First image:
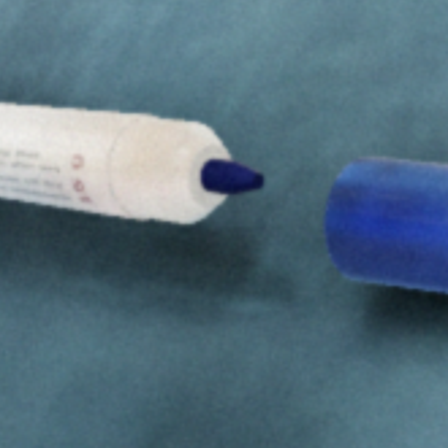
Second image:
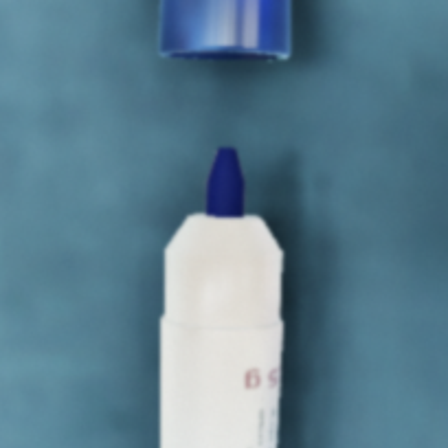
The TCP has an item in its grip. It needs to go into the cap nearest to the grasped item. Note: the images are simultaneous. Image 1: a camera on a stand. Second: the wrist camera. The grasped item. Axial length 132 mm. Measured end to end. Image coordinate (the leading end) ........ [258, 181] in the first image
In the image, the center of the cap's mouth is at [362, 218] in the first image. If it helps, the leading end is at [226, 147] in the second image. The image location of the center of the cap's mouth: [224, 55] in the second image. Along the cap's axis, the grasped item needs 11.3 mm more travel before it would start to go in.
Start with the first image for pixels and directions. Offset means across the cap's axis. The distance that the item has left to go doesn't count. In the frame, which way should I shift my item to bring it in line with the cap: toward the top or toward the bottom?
bottom

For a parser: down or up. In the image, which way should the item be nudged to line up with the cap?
down

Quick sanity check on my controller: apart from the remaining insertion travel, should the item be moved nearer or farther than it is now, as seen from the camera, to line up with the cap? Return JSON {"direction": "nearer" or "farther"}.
{"direction": "farther"}

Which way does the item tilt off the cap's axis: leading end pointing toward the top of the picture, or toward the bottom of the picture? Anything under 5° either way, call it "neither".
neither
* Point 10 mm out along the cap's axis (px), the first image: [299, 210]
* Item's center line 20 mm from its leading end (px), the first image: [147, 167]
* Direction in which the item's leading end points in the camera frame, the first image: [0.77, 0.12, -0.63]
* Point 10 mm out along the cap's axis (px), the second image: [222, 136]
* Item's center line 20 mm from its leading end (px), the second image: [222, 317]
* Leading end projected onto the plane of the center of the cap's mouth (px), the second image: [228, 51]
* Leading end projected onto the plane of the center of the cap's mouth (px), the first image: [330, 188]

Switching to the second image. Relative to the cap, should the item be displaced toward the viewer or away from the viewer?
Away from the viewer

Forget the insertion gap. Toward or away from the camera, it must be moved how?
Away from the camera
